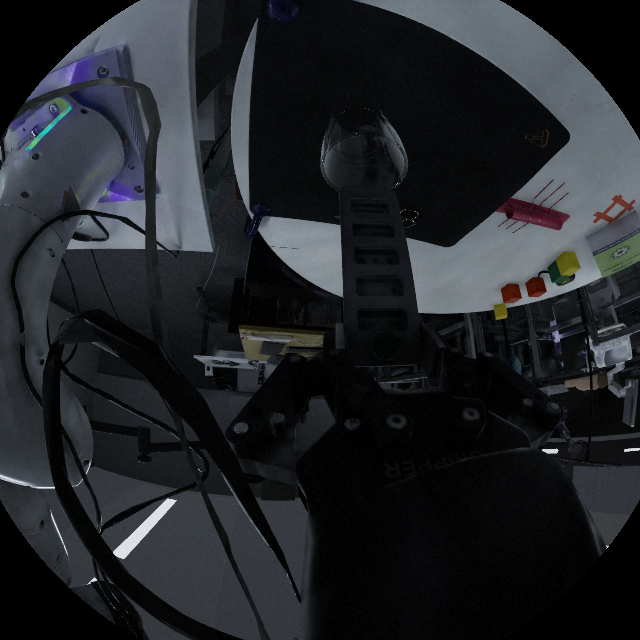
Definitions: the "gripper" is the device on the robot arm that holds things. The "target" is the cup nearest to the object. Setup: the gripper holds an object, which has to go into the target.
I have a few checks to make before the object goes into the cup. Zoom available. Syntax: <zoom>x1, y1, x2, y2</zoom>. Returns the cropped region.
<zoom>250, 90, 640, 480</zoom>
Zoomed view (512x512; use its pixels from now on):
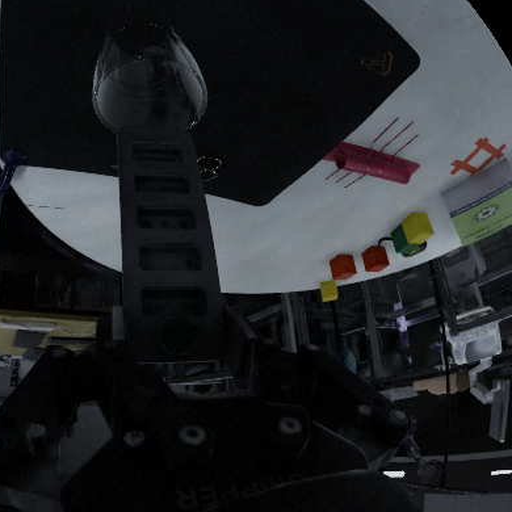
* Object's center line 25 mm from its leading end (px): [157, 155]
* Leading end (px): [153, 128]
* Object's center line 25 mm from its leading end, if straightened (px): [157, 155]

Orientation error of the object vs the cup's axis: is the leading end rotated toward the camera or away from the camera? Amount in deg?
Away, 0.9°

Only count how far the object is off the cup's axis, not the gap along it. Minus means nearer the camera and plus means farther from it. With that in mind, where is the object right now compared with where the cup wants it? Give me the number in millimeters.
+9.4 mm

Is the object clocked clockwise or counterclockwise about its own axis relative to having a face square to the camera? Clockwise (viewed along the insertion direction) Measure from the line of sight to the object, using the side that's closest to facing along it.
Clockwise
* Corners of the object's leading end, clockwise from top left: [121, 124], [185, 128], [184, 133], [120, 129]
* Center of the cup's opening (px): [150, 102]
